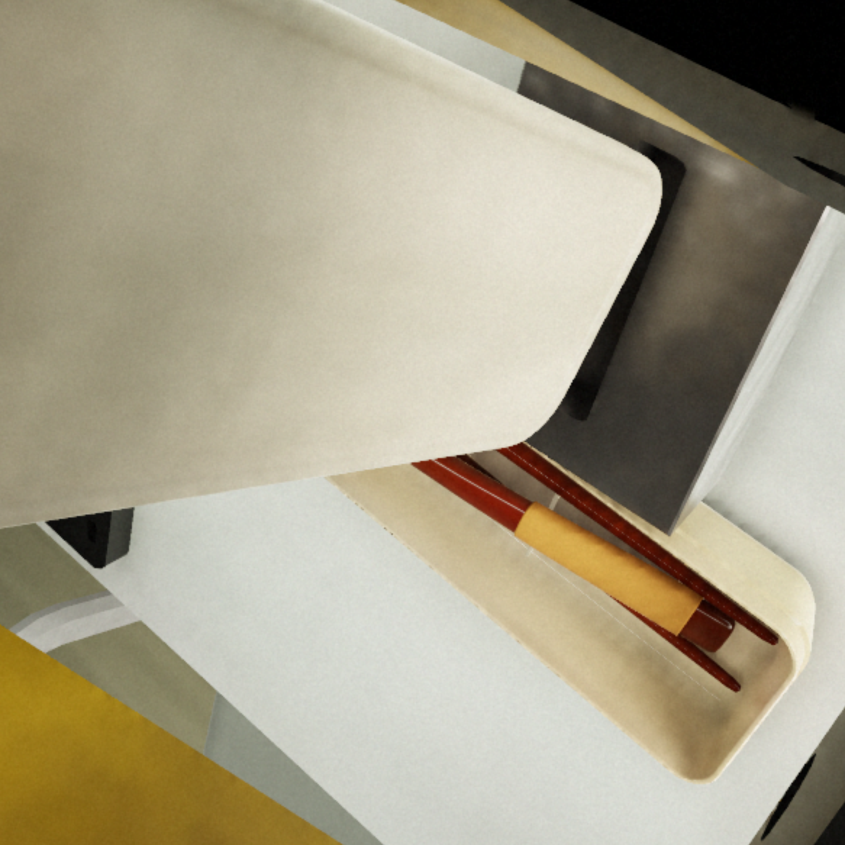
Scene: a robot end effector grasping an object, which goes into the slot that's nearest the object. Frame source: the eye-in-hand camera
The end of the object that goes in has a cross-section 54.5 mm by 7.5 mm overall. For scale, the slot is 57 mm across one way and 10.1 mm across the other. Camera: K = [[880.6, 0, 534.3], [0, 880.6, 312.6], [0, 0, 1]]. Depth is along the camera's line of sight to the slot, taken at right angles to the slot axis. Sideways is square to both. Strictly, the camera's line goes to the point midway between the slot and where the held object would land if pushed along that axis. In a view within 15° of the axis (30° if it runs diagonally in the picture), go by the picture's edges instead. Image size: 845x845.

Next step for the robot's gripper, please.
Swing the object's tail end 15° toward the bottom of the picture and 8° away from the viewer, pivoting on its leading end. Move the object 1.0 mm toward the top of the picture and 1.4 mm away from the viewer. Then guide it straight in.

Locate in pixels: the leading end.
(593, 306)

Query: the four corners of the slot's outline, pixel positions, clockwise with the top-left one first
(640, 138), (689, 162), (584, 425), (544, 399)

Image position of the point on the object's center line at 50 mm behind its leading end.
(415, 287)

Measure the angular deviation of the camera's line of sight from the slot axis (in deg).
30°

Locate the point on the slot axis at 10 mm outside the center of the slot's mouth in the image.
(585, 304)

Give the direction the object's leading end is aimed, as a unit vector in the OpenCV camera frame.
[0.52, 0.04, 0.85]

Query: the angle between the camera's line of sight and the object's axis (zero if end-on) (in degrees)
28°

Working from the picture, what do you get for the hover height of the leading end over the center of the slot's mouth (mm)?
9.9 mm

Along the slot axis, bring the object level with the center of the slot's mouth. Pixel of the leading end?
(618, 293)

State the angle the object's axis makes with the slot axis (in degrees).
17°
